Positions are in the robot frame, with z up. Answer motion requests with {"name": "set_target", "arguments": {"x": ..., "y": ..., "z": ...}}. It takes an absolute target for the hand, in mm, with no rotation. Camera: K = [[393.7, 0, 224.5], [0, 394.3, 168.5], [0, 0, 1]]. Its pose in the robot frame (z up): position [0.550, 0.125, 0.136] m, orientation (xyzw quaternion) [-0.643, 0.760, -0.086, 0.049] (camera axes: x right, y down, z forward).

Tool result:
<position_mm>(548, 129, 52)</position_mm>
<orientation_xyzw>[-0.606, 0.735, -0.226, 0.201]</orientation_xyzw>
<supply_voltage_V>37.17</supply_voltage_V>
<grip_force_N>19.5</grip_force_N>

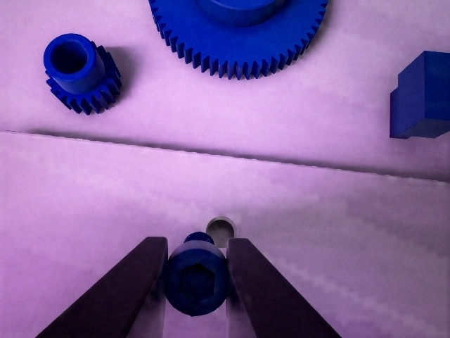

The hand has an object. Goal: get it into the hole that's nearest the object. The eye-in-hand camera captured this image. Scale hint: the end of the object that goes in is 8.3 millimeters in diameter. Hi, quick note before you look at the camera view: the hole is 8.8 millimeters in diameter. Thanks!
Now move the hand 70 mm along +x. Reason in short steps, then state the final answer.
Now at (548, 129, 52)
Move by (70, 0, 0)
x: 548 + 70 = 618
y: 129 + 0 = 129
z: 52 + 0 = 52
Answer: {"name": "set_target", "arguments": {"x": 618, "y": 129, "z": 52}}

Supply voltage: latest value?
37.17 V
